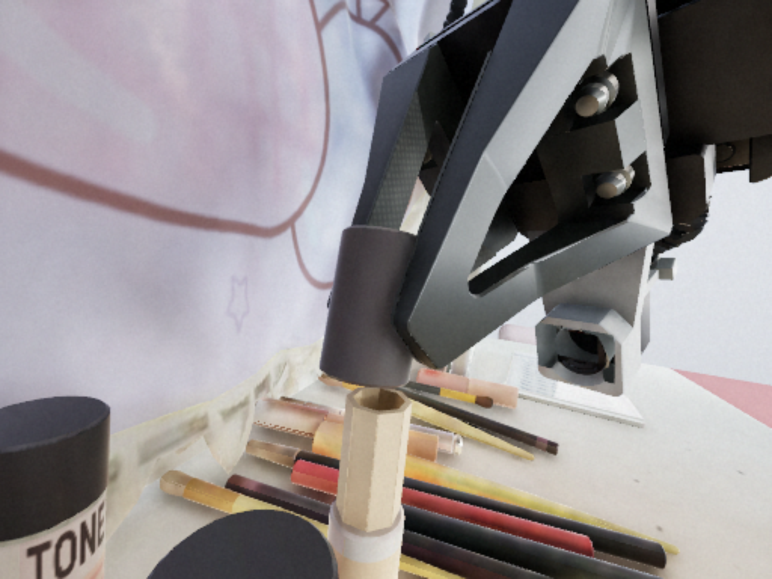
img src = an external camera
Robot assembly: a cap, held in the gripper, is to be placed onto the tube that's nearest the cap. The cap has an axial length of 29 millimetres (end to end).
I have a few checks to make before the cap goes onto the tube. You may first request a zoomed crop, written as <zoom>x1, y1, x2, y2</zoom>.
<zoom>220, 200, 490, 470</zoom>
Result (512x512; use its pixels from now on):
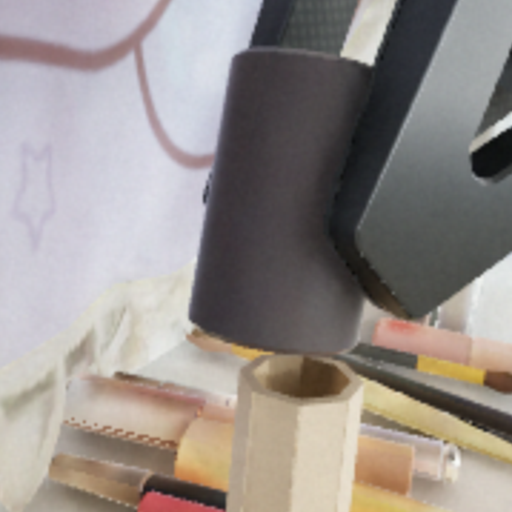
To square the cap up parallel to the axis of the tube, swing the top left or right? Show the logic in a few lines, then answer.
Bottom at [272, 332]
20 mm back along its center line: [303, 149]
If it were straight, that would be at [291, 148]
The difference has a component of 11.0 px right
At about 9.37 px/mm, that's 11.0 / 9.37 = 1.2 mm
Its top leans asin(1.2 / 20) = 3° that way, so its bottom points left
Final answer: Left
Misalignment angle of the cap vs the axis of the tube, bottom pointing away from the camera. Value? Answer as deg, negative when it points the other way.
-8
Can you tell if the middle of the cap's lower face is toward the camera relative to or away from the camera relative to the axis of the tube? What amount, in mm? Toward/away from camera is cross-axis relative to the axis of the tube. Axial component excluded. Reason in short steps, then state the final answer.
Bottom at [272, 332], tube at [302, 376]
Gap along the axis ≈ 6.1 mm
Pushed straight on, it lands at [267, 385]
Its miss has a component of 13.2 px toward the camera
Scale that way ≈ 3.88 px/mm
Offset = 13.2 / 3.88 = 3.4 mm
Final answer: Toward, 3.4 mm
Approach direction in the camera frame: [-0.11, 0.99, 0.10]
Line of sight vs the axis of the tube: 66°
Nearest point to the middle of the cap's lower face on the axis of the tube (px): [307, 324]
